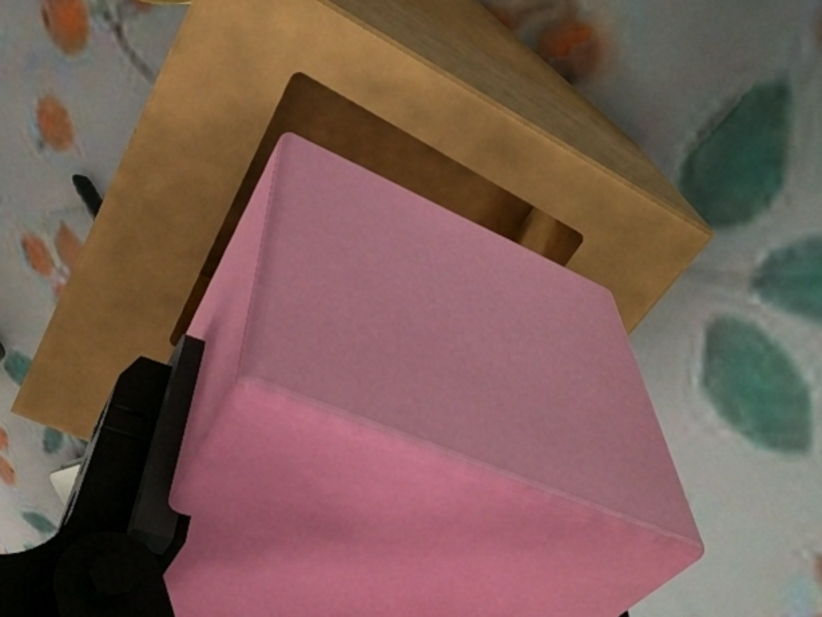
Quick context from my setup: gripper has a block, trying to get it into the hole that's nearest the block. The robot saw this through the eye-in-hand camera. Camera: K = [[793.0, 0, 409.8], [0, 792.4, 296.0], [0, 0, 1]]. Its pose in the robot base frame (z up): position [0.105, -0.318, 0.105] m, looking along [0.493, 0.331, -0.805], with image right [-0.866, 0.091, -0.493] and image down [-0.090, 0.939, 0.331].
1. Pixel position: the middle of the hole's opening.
(370, 289)
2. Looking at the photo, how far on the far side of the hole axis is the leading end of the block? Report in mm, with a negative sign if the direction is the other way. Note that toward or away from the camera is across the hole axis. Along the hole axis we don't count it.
-0.3
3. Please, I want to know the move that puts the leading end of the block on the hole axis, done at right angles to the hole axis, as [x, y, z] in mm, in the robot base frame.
[0.9, 0.2, 0.5]
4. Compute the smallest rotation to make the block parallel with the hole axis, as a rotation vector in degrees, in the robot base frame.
[9, -2, 6]
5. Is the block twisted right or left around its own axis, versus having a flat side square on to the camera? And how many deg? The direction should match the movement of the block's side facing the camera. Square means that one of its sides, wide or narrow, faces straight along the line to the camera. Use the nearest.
29 degrees right
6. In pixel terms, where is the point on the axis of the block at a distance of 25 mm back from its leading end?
(374, 431)
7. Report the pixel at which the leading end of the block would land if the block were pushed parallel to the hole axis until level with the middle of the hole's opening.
(374, 288)
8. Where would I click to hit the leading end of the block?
(375, 336)
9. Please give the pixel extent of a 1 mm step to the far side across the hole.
3.8
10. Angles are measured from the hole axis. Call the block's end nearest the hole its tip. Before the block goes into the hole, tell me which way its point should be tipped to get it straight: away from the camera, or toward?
Away
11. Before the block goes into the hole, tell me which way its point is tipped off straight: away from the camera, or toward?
Toward
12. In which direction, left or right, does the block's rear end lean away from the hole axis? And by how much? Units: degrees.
1 degree left
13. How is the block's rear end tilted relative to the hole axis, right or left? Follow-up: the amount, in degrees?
1 degree left
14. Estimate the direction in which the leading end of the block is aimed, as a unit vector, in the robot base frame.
[0.46, -0.36, -0.81]
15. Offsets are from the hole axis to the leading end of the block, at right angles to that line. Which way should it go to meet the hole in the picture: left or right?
Left
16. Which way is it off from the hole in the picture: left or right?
Right
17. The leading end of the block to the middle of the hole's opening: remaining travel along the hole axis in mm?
20.2 mm
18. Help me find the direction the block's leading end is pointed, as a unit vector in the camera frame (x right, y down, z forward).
[-0.03, -0.65, 0.76]
